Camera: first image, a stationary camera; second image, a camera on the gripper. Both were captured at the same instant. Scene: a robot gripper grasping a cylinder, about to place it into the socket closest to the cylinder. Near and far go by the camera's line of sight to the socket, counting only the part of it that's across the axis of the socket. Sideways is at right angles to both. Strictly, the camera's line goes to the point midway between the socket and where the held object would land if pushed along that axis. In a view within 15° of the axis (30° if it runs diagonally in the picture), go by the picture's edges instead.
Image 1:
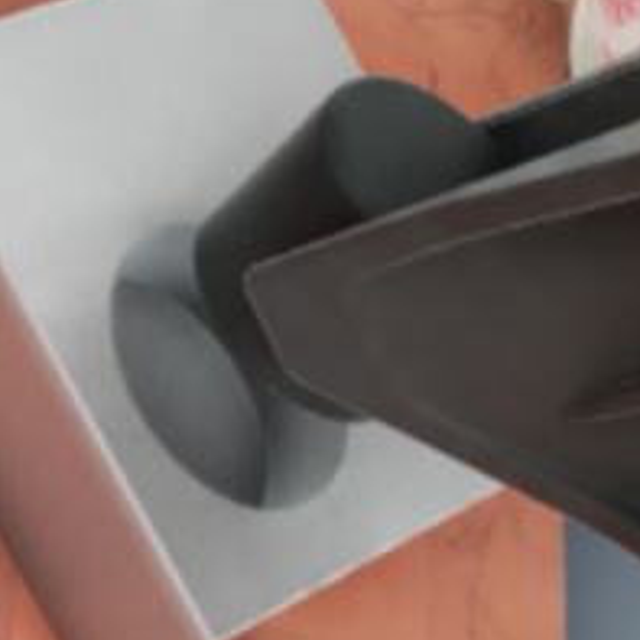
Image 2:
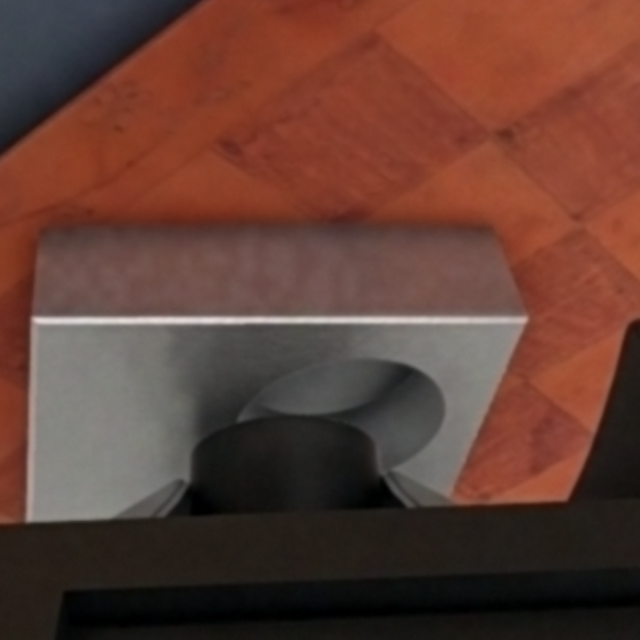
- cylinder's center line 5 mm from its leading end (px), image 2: (285, 489)
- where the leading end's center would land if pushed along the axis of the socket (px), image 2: (281, 432)
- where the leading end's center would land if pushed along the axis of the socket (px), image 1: (274, 329)
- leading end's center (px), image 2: (284, 456)

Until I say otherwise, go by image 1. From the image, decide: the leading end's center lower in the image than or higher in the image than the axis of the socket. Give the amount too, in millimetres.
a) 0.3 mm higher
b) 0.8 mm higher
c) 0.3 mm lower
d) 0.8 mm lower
b

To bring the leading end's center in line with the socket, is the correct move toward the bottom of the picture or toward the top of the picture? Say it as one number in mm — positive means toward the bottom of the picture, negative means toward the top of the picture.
0.8
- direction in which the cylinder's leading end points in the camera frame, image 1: [-0.57, 0.56, 0.60]

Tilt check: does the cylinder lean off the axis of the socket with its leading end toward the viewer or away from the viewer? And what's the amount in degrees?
toward, 4 deg

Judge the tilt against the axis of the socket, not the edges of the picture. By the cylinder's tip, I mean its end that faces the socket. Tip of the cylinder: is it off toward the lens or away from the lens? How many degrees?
Toward the lens, 4°
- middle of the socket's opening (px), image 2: (340, 425)
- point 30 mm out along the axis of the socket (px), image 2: (378, 626)

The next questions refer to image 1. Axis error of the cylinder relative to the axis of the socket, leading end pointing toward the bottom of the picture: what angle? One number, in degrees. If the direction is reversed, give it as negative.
9

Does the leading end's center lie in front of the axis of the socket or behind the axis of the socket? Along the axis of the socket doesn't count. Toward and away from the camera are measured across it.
behind
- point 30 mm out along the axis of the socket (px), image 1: (427, 242)
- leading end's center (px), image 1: (299, 313)
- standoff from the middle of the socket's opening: 4.0 mm
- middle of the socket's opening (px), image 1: (231, 364)
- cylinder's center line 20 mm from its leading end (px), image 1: (417, 203)

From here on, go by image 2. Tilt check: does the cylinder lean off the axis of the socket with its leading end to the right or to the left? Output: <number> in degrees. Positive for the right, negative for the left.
6

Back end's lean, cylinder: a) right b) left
b

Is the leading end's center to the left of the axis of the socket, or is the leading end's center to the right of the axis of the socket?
left
